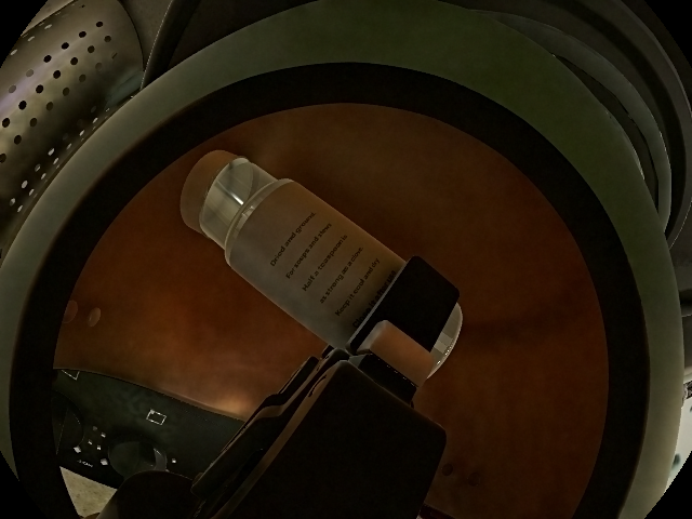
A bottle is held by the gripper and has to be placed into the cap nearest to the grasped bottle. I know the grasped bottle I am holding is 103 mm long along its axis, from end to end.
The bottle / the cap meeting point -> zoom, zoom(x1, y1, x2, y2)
zoom(90, 10, 470, 390)
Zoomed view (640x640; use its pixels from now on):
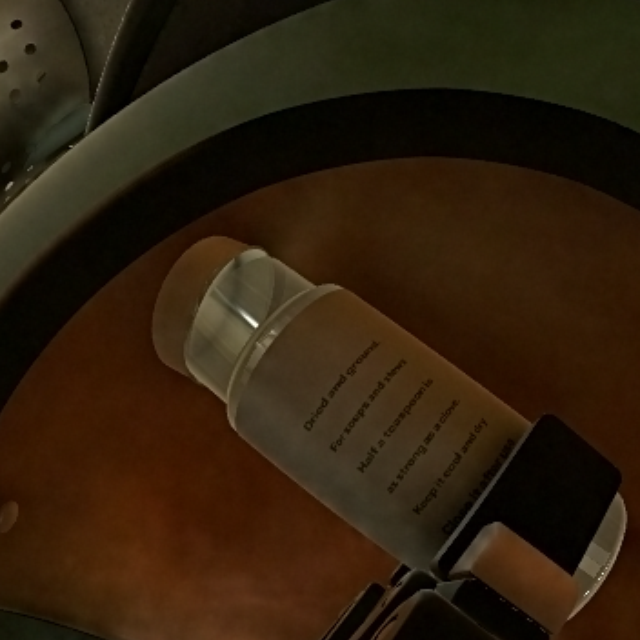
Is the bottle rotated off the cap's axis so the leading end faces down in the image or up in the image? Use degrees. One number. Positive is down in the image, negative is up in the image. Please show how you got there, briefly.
Leading end at (237, 318)
50 mm back along its center line: (394, 438)
If it were straight, that would be at (417, 399)
The difference has a component of 45.0 px down in the image
At about 4.31 px/mm, that's 45.0 / 4.31 = 10.4 mm
Its back end leans asin(10.4 / 50) = 12° that way, so its leading end points up in the image
=> -12
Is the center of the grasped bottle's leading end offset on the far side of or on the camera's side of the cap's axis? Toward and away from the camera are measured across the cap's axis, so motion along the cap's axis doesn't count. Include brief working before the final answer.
Leading end at (237, 318), cap at (234, 317)
Gap along the axis ≈ 4.7 mm
Pushed straight in, it lands at (223, 312)
Its miss has a component of 11.8 px towards the camera
Scale that way ≈ 1.73 px/mm
Offset = 11.8 / 1.73 = 6.8 mm
=> Camera's side
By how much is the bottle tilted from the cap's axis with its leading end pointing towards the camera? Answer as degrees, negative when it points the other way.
-2
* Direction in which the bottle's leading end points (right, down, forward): [-0.80, -0.60, 0.03]
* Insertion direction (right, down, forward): [-0.91, -0.41, 0.00]
